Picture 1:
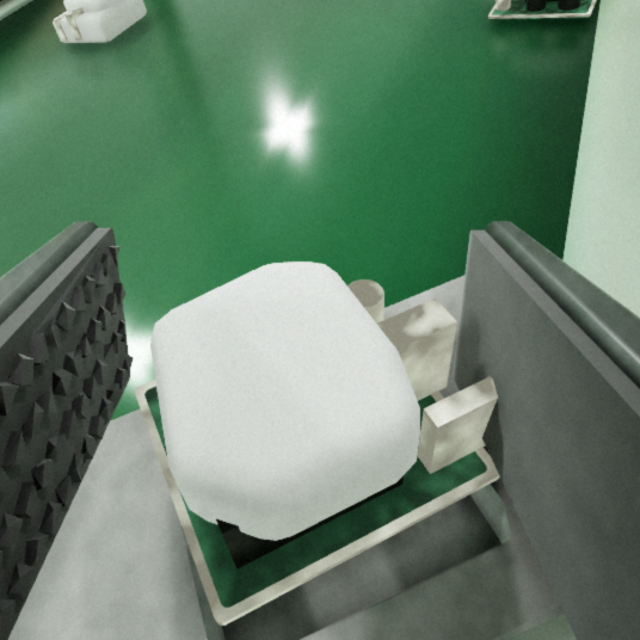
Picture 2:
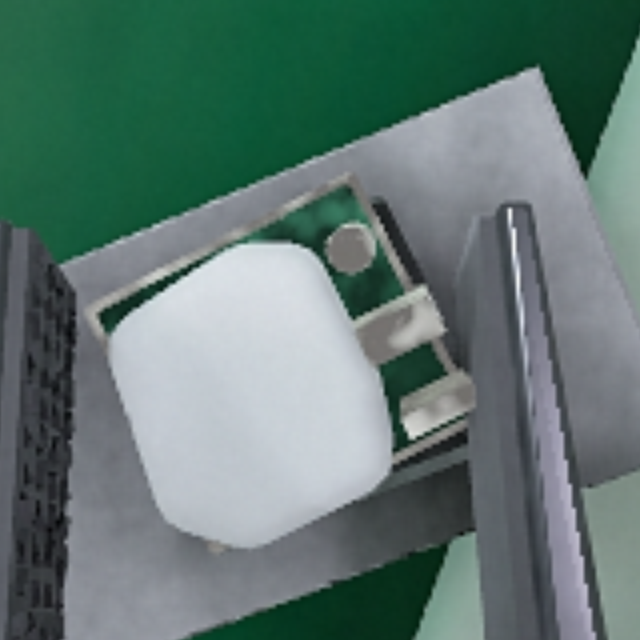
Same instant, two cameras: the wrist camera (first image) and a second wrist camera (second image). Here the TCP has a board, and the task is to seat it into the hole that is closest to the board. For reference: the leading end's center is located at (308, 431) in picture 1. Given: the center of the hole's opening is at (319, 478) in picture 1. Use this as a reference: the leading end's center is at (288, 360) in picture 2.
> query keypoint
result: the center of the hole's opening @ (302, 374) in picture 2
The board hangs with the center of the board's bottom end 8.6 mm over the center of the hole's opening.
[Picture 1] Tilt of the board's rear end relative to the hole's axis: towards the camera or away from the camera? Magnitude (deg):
Towards, 5°
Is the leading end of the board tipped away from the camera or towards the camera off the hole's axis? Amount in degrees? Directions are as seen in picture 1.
Away, 5°
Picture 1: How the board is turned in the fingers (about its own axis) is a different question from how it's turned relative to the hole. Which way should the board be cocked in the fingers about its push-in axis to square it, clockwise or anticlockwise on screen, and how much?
clockwise, 25°
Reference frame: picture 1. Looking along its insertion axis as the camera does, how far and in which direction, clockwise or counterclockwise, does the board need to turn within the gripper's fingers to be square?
It needs to turn 25° clockwise in the fingers.
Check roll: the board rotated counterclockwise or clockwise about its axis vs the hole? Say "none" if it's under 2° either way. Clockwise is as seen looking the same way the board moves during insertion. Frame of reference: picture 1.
Counterclockwise
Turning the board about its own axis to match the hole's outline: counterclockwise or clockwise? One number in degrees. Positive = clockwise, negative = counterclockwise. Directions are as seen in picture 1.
+5
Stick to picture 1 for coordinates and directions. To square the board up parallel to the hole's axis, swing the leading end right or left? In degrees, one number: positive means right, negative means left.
+5
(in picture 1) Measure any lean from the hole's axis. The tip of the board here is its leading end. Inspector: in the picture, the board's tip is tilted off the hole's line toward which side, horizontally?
Left
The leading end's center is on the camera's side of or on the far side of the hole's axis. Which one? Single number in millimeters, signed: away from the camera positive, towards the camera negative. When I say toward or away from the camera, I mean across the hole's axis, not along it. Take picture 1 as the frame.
+2.9
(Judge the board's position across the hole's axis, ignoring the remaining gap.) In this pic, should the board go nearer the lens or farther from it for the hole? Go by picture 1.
Nearer
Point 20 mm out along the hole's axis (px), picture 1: (294, 401)
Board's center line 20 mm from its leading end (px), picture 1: (297, 347)
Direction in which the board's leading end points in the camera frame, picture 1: [0.09, 0.68, 0.73]
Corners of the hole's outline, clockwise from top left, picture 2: (116, 302), (392, 189), (496, 448), (214, 555)
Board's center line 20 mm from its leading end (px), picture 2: (271, 387)
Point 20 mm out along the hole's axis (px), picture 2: (271, 393)
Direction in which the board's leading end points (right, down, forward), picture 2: [0.00, -0.05, 1.00]
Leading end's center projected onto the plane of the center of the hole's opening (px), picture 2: (301, 353)
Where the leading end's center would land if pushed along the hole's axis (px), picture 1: (318, 461)
